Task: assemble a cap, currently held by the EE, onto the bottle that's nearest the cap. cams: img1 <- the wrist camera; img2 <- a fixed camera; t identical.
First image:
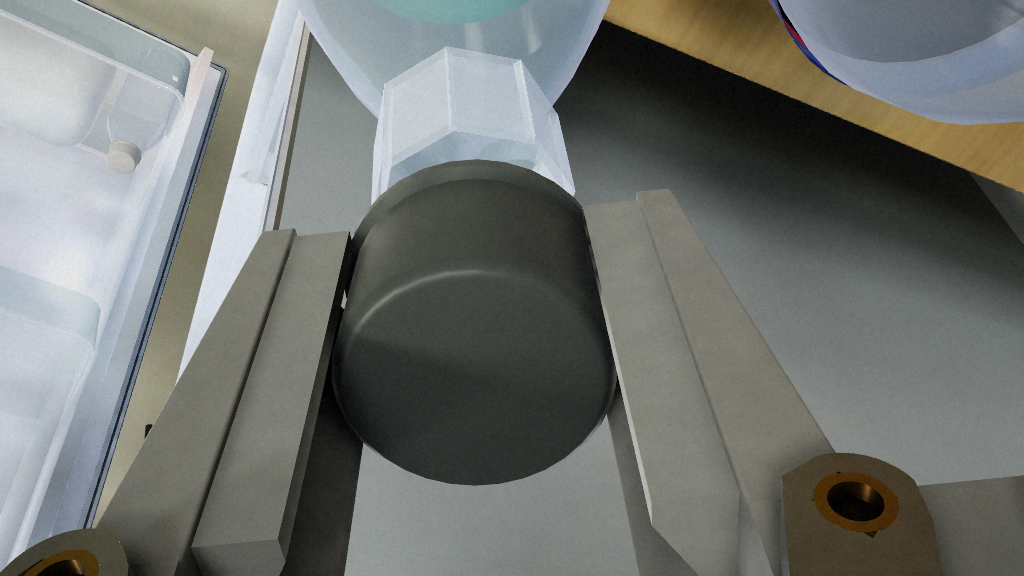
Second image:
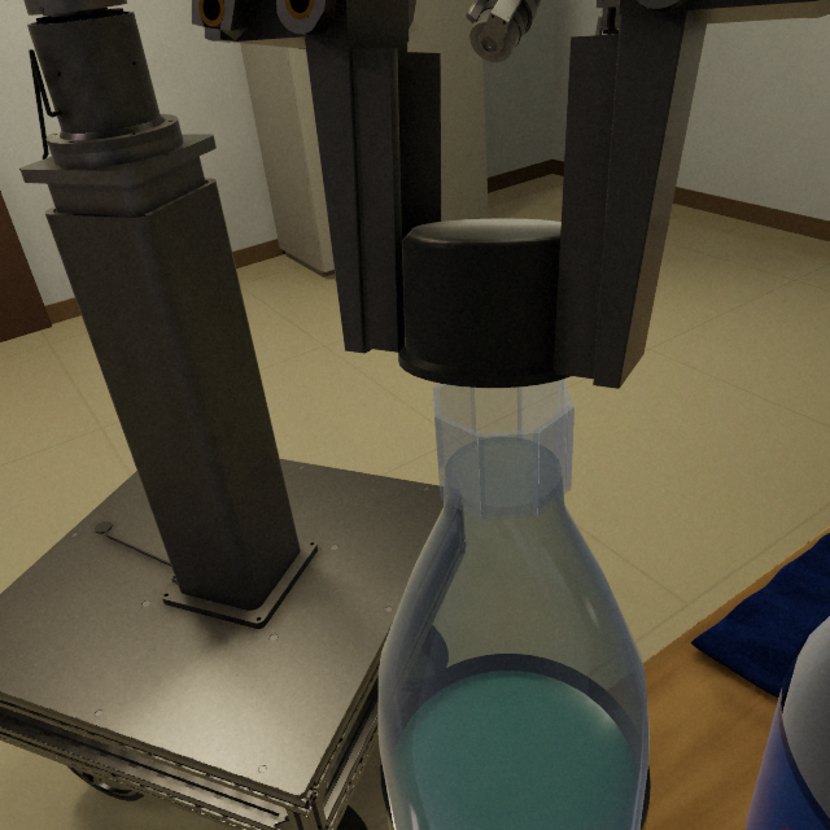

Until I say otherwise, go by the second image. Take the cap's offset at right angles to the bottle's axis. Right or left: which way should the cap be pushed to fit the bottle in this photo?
It should be pushed to the right.

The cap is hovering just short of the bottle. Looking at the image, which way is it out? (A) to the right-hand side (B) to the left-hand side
B

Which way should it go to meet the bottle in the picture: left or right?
Right

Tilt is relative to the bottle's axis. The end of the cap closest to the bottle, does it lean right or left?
It leans left.

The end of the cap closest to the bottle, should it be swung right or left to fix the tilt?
It should be swung right.

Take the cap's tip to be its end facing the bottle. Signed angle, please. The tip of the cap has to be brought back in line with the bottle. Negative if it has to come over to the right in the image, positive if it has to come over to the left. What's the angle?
-3°

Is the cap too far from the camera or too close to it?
Too close to the camera, by 4 mm.

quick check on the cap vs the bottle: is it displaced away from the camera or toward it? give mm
toward the camera, 4 mm

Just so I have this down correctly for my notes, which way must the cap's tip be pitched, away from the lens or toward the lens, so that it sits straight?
Away

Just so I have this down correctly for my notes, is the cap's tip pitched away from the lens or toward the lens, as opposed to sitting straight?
Toward
